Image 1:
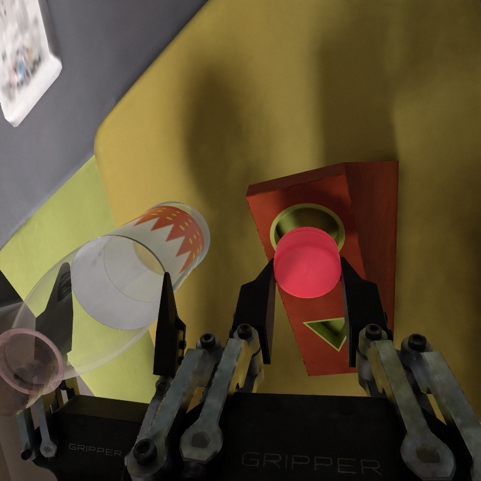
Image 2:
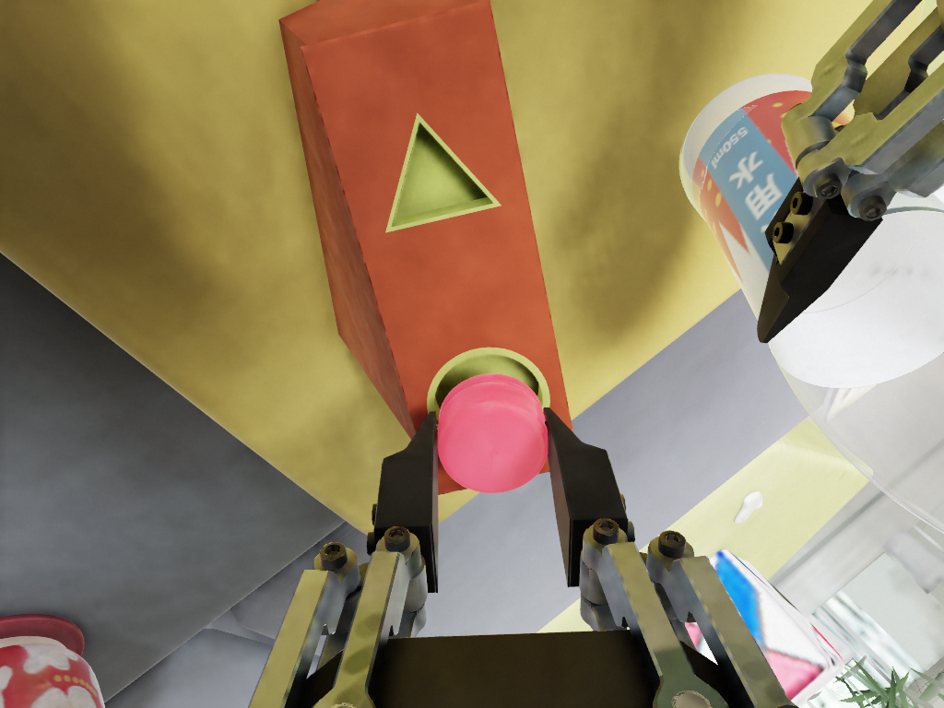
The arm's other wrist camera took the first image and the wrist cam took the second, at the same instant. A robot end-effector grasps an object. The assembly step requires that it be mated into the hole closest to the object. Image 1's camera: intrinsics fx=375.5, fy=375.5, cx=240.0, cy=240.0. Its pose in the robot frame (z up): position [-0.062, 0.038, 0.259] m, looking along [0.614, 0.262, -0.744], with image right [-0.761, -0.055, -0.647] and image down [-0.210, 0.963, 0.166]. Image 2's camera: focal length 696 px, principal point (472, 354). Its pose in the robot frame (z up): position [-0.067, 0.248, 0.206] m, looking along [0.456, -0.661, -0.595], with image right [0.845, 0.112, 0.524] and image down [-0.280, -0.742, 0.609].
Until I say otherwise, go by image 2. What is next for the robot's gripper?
Tilt the object's back end 4° towards the camera, pivoting on its leading end. Shift the object 2.2 mm away from the camera. Then guide it straight in.
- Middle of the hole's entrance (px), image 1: (306, 236)
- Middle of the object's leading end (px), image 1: (306, 254)
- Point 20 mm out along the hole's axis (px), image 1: (306, 257)
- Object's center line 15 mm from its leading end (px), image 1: (306, 270)
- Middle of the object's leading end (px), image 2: (490, 418)
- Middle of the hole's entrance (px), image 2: (488, 404)
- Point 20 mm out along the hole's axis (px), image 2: (492, 435)
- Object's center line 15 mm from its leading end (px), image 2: (493, 446)
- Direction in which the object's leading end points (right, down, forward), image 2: [-0.03, -0.46, 0.89]
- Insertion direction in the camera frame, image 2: [-0.03, -0.40, 0.92]
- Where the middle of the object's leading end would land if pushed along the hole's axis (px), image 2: (488, 398)
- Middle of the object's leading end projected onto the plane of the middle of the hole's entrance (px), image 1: (306, 239)
